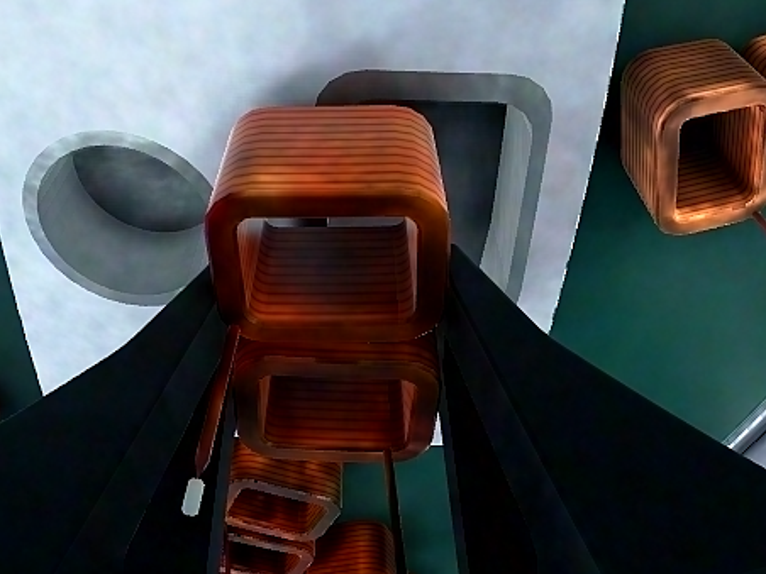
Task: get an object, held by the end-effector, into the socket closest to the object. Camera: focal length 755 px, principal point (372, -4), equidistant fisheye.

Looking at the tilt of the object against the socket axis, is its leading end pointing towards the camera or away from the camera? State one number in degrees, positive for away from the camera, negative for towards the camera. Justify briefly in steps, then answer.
If it were straight, the object would be seen about 39° from end-on
It's seen about 39° from end-on
Its tail end leans 39 - 39 = 0°
So: 0
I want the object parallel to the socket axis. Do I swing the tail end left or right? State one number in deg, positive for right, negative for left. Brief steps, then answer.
Leading end at (336, 251)
50 mm back along its center line: (328, 523)
If it were straight, that would be at (327, 524)
The difference has a component of 1.4 px right
At about 9.24 px/mm, that's 1.4 / 9.24 = 0.2 mm
Its tail end leans asin(0.2 / 50) = 0° that way
So: 0
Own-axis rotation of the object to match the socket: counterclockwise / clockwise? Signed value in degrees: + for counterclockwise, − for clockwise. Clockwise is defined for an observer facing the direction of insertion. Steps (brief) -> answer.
Across its leading end, its midline runs from (241, 250) to (432, 250)
Matched to the socket, that would run from (240, 246) to (431, 255)
So it's rolled about 3° counterclockwise
So: -3
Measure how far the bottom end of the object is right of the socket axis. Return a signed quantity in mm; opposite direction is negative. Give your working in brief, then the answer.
Leading end at (336, 251), socket at (422, 245)
Gap along the axis ≈ 5.6 mm
Pushed straight in, it lands at (337, 230)
Its miss has a component of 84.1 px left
Scale that way ≈ 6.03 px/mm
Offset = 84.1 / 6.03 = 13.9 mm
So: -13.9
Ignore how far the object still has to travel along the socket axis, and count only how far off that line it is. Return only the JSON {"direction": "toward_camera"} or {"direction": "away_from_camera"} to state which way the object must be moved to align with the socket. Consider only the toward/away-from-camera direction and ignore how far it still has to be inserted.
{"direction": "away_from_camera"}
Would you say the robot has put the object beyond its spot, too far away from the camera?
No
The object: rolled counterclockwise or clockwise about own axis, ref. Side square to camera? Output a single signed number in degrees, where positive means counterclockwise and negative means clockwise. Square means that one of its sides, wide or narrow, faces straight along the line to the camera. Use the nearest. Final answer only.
3
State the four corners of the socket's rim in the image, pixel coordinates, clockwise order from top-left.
(332, 95), (542, 103), (490, 357), (321, 354)
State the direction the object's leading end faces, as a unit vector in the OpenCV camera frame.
[-0.02, -0.33, 0.94]
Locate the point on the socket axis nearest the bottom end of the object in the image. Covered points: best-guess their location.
(424, 266)
